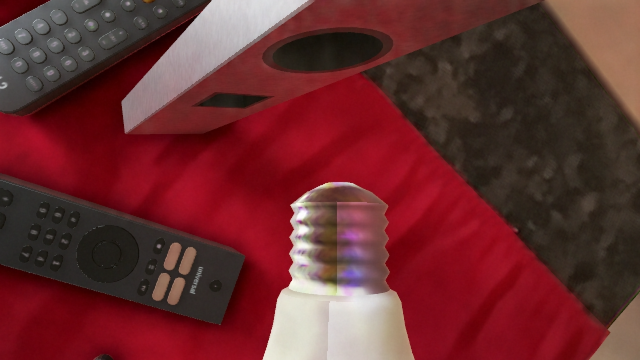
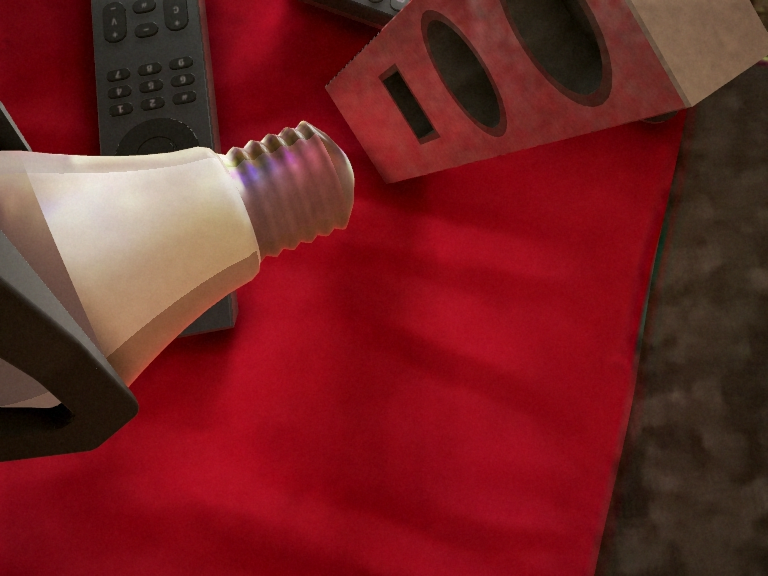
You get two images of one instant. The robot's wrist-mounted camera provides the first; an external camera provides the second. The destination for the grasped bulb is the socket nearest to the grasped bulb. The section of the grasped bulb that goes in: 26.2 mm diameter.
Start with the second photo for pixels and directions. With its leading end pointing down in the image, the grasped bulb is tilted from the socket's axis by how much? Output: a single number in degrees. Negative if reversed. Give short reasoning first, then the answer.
Leading end at (346, 166)
50 mm back along its center line: (139, 247)
If it were straight, that would be at (161, 287)
The difference has a component of 45.3 px up in the image
At about 4.59 px/mm, that's 45.3 / 4.59 = 9.9 mm
Its rear end leans asin(9.9 / 50) = 11° that way, so its leading end points down in the image
Answer: 11
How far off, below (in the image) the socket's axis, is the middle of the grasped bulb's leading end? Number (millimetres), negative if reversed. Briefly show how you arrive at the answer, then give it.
Leading end at (346, 166), socket at (462, 74)
Gap along the axis ≈ 33.8 mm
Pushed straight in, it lands at (465, 89)
Its miss has a component of 13.2 px down in the image
Scale that way ≈ 4.34 px/mm
Offset = 13.2 / 4.34 = 3.0 mm
Answer: 3.0
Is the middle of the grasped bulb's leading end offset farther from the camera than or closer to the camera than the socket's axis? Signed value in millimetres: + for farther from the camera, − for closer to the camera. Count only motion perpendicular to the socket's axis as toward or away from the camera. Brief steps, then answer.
The second photo: leading end at (346, 166), socket at (462, 74)
The first photo: leading end at (339, 184), socket at (327, 54)
Let g be the gap along the axis, d the offset away from the second photo's camera, and s the offset downward in the second photo
s ≈ 3.0 mm
In the second photo it looks 33.3 mm out along the axis: 0.95 g + 0.31 d = 33.3
In the first photo it looks -0.3 mm across the axis (right is positive): -0.65 d + 0.76 s = -0.3
Solving: g = 33.8 mm, d = 4.0 mm
Answer: 4.0
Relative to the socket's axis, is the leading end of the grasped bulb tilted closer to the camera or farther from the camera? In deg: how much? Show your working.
If it were straight, the grasped bulb would be seen about 80° from end-on
It's seen about 75° from end-on
Its rear end leans 80 - 75 = 5° closer to the camera, so its leading end points farther from the camera
Answer: 5 deg farther
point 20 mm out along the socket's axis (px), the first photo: (335, 132)
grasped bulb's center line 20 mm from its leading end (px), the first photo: (338, 259)
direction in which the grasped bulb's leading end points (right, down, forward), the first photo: [0.01, -0.99, 0.16]
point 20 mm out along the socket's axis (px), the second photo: (391, 121)
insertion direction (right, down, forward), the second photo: [0.82, -0.56, 0.14]
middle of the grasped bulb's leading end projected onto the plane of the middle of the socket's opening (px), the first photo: (327, 60)
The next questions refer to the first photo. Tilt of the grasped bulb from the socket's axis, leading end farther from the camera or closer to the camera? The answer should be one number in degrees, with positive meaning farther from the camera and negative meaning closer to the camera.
11
